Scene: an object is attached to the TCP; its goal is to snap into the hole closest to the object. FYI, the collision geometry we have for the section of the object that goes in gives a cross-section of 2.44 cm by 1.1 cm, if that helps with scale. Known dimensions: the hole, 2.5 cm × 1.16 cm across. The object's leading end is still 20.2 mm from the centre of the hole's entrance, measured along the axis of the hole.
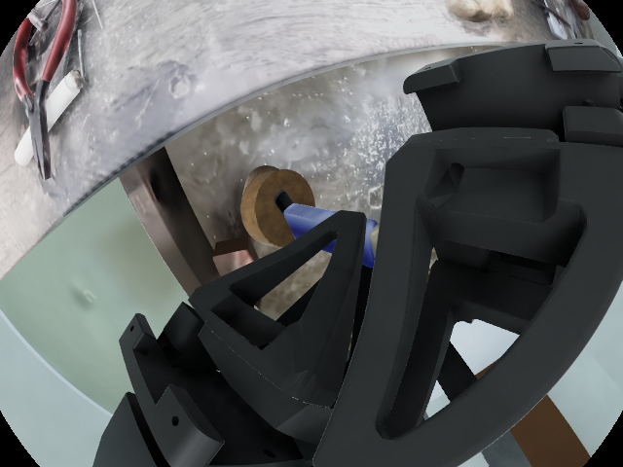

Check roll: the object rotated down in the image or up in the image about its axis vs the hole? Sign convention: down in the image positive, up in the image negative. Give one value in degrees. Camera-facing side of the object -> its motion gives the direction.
-8
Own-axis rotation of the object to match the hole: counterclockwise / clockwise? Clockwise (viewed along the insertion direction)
Counterclockwise
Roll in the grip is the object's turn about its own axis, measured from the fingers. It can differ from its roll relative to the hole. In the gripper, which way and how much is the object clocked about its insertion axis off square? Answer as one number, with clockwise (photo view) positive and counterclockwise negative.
10°
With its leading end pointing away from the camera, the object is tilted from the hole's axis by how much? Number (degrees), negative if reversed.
1
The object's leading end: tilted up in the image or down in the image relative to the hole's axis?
Up
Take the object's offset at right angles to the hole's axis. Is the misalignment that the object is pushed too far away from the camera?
No
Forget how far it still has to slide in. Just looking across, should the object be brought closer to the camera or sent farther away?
farther away
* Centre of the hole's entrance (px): x=288, y=208
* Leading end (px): x=293, y=222
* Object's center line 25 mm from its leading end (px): x=322, y=230
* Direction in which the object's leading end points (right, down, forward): [-0.68, -0.22, 0.69]
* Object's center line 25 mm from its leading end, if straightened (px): x=323, y=223
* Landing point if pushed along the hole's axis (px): x=274, y=221
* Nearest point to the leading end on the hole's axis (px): x=308, y=208
